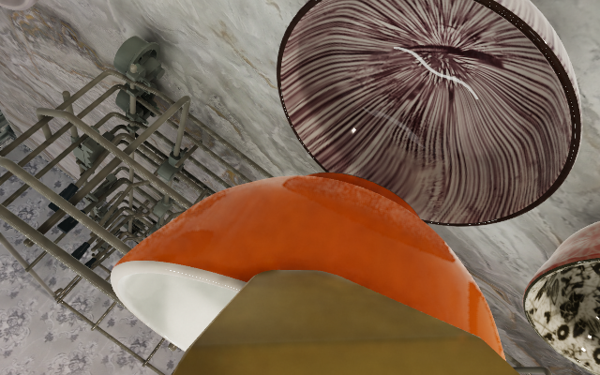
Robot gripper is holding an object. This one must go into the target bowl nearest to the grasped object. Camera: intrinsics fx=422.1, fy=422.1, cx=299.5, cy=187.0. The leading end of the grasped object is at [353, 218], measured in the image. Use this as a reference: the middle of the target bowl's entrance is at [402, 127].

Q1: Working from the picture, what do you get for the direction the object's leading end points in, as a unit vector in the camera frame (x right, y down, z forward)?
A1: [0.37, -0.75, 0.54]

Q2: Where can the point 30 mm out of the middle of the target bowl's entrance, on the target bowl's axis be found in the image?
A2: [369, 182]

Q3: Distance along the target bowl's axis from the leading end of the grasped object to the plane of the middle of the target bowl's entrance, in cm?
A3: 3.8 cm

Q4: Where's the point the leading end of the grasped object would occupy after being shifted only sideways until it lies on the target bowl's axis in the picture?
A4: [360, 198]

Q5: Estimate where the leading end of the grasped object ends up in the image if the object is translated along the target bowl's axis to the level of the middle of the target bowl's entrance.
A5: [393, 150]

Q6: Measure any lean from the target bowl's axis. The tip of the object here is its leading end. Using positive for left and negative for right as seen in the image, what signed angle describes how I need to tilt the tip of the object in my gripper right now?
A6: -8°

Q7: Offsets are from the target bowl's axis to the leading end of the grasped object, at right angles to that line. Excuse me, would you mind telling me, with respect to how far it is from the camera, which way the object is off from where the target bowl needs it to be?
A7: Too far from the camera

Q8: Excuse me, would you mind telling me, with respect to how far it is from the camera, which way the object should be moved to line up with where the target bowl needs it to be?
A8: Nearer the camera

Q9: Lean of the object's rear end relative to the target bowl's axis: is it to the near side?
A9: yes

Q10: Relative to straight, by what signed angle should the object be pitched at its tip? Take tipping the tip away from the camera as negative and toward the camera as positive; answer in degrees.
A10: +2°
